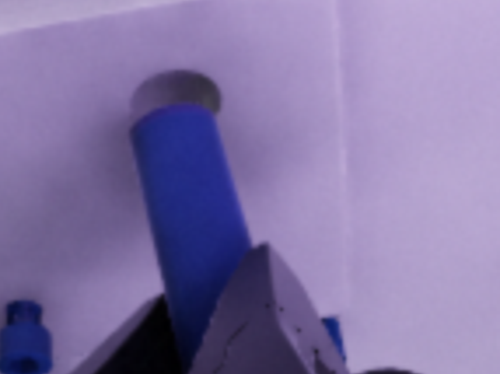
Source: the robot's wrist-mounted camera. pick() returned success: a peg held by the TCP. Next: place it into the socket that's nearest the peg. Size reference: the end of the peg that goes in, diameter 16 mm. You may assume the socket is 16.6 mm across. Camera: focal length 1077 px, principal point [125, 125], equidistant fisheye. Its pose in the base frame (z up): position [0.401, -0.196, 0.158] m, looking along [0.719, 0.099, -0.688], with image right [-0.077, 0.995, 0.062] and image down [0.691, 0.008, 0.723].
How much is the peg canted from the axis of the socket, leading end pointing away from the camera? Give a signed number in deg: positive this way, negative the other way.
-10

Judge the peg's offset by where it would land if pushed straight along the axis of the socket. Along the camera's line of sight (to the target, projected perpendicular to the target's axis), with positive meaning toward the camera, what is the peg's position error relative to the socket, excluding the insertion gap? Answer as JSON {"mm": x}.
{"mm": 2.2}

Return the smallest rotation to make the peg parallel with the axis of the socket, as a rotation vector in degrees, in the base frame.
[8, -9, 0]

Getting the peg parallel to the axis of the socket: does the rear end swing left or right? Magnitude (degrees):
Left, 6°

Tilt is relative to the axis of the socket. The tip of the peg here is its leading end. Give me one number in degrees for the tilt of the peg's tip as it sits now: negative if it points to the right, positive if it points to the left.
+6°

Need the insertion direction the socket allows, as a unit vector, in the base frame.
[0.00, 0.00, -1.00]

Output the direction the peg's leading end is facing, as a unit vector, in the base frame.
[-0.15, -0.14, -0.98]
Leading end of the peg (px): [171, 128]
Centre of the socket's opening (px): [175, 104]
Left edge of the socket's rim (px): [130, 110]
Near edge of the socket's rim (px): [171, 71]
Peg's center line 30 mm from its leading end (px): [210, 277]
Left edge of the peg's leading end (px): [127, 137]
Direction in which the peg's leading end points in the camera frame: [-0.19, -0.81, 0.55]
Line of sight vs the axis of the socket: 46°
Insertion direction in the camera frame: [-0.06, -0.72, 0.69]
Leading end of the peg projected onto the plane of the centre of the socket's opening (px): [167, 96]
